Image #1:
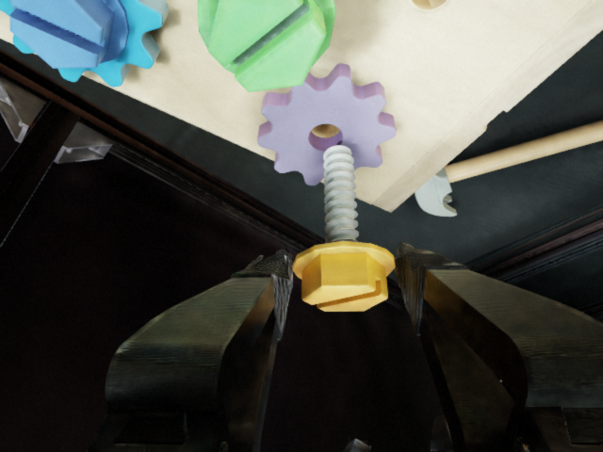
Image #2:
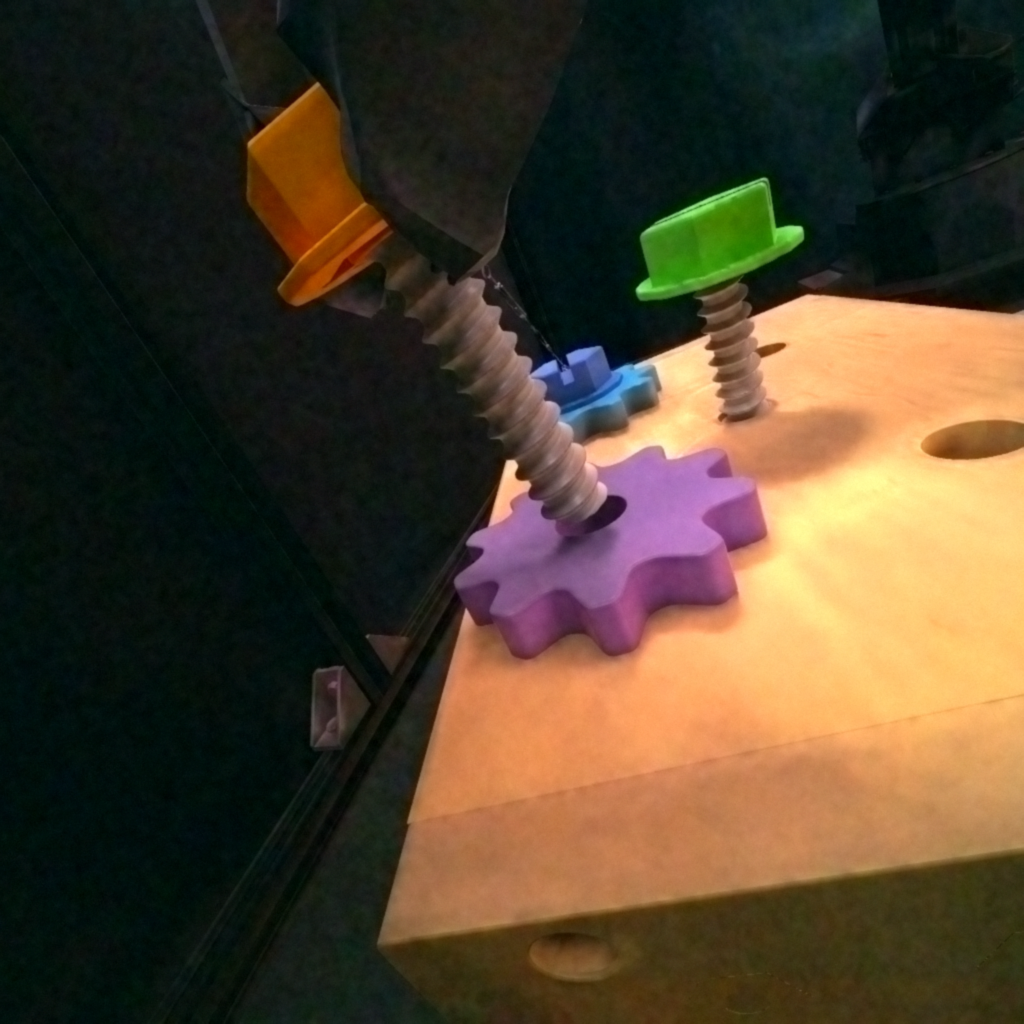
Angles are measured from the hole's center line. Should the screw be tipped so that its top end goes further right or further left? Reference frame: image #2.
right
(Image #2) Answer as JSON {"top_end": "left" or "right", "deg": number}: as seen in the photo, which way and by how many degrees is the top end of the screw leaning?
{"top_end": "left", "deg": 9}
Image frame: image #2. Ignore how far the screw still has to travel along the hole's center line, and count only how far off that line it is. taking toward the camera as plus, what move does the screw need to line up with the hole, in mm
-6 mm
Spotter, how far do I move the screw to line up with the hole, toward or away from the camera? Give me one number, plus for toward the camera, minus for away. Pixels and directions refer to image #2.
-6 mm
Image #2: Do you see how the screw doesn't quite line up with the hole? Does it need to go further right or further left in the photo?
It needs to go further right.
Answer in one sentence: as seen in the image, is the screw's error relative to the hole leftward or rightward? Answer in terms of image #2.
Its error is leftward.
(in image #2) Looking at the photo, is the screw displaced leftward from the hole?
Yes
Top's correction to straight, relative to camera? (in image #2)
5° away from the camera.
